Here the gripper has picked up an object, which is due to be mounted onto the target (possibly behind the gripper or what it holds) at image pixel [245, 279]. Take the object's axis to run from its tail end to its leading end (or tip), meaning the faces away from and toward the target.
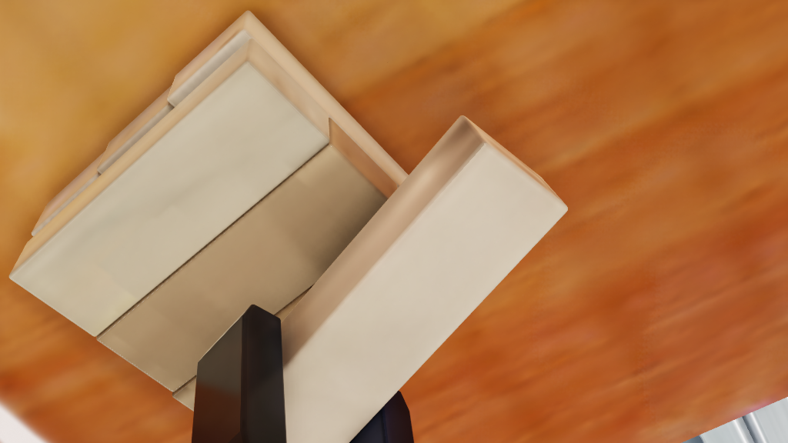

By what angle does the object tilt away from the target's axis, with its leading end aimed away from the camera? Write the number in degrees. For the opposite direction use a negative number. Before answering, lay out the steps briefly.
Leading end at [384, 279]
10 mm back along its center line: [394, 305]
If it were straight, that would be at [388, 308]
The difference has a component of 2.1 px nearer to the camera
At about 3.98 px/mm, that's 2.1 / 3.98 = 0.5 mm
Its tail end leans asin(0.5 / 10) = 3° that way, so its leading end points further from the camera
Answer: 3
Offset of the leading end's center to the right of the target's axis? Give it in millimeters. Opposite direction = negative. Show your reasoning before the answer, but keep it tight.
Leading end at [384, 279], target at [245, 279]
Gap along the axis ≈ 13.8 mm
Pushed straight on, it lands at [379, 244]
Its miss has a component of 134.2 px to the right
Scale that way ≈ 4.42 px/mm
Offset = 134.2 / 4.42 = 30.4 mm
Answer: 30.4
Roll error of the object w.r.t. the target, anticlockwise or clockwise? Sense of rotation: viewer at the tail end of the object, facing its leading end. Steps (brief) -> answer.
Across its leading end, its midline runs from [276, 399] to [503, 146]
Matched to the target, that would run from [258, 388] to [519, 161]
So it's rolled about 8° anticlockwise
Answer: anticlockwise
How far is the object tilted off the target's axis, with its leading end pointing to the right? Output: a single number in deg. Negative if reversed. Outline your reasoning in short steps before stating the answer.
Leading end at [384, 279]
10 mm back along its center line: [394, 305]
If it were straight, that would be at [388, 308]
The difference has a component of 6.3 px to the right
At about 4.94 px/mm, that's 6.3 / 4.94 = 1.3 mm
Its tail end leans asin(1.3 / 10) = 7° that way, so its leading end points to the left
Answer: -7
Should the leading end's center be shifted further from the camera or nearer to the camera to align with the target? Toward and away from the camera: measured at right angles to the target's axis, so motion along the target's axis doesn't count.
further
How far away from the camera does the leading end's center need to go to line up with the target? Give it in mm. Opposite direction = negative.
9.2
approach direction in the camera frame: [-0.09, -0.52, 0.85]
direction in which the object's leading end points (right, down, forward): [-0.22, -0.47, 0.86]
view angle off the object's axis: 34 deg
